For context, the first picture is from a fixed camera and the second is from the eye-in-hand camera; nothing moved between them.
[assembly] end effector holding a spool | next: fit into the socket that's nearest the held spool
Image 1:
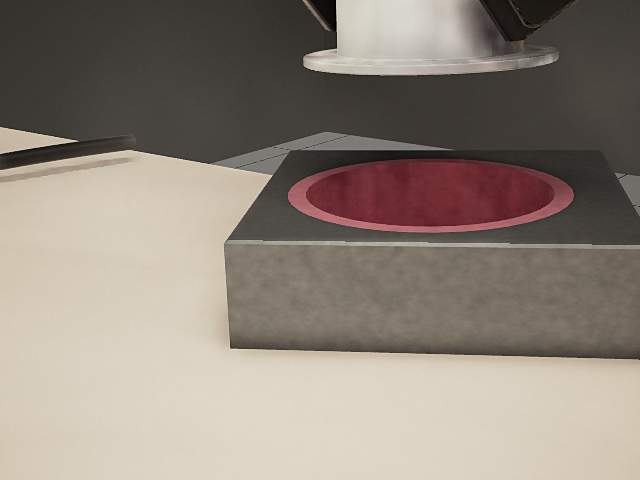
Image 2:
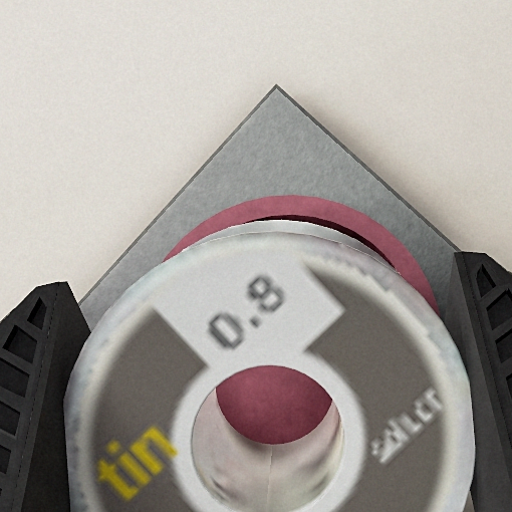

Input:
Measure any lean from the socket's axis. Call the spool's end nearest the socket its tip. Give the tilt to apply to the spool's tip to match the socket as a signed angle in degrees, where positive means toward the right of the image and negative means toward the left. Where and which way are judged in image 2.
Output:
+4°
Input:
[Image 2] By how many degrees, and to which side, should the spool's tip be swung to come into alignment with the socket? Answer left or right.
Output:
4 degrees, right
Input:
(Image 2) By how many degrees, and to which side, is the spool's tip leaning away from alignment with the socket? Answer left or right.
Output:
4 degrees, left
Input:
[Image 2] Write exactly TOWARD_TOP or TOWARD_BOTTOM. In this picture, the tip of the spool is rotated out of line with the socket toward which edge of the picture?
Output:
TOWARD_TOP
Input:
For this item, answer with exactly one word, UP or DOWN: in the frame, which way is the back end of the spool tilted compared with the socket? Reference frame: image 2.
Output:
DOWN
